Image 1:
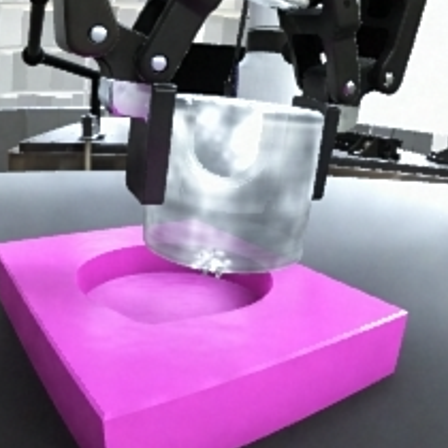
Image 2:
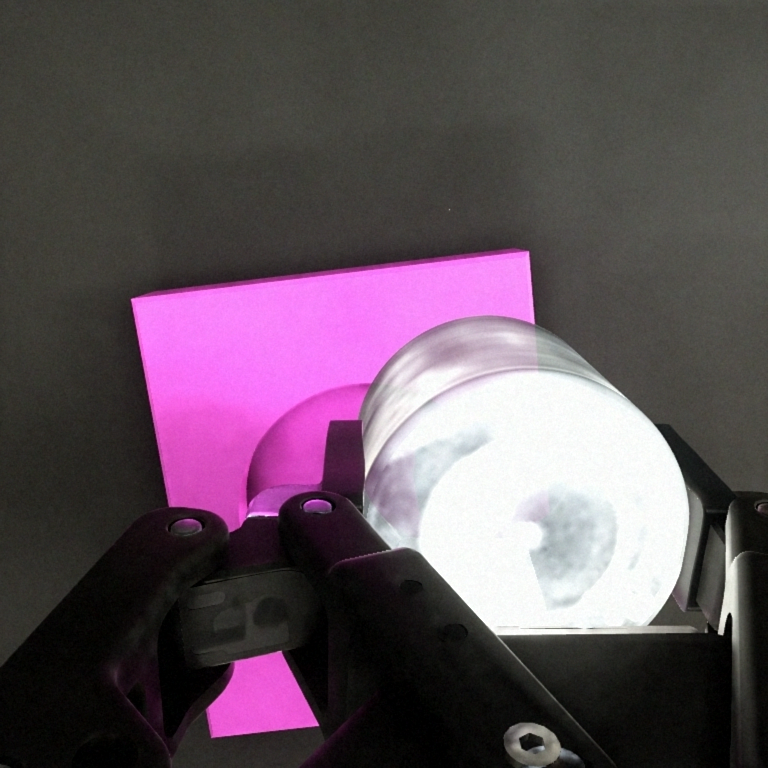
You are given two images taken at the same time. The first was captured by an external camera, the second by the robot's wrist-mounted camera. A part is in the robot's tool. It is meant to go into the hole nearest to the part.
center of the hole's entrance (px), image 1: (172, 275)
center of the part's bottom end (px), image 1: (221, 242)
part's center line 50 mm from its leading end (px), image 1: (237, 102)
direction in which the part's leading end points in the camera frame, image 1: [-0.12, 0.93, 0.35]
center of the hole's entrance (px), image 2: (361, 517)
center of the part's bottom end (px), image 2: (475, 448)
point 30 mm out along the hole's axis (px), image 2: (358, 571)
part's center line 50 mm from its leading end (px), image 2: (515, 547)
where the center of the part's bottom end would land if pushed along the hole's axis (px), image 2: (473, 445)
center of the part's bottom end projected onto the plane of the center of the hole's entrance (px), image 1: (221, 250)
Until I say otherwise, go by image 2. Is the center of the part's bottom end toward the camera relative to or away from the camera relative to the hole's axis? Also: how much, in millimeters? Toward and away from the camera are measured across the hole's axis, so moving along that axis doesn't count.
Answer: toward, 13.6 mm
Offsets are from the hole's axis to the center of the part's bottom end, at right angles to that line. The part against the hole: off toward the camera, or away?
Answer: toward the camera
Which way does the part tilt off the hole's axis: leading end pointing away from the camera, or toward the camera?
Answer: toward
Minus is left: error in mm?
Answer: 29.2 mm
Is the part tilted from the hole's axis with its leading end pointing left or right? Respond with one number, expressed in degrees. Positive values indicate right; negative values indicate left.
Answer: -1
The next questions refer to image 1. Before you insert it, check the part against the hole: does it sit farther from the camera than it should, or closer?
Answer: Farther
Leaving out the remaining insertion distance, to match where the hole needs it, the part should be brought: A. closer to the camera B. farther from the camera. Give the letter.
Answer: A
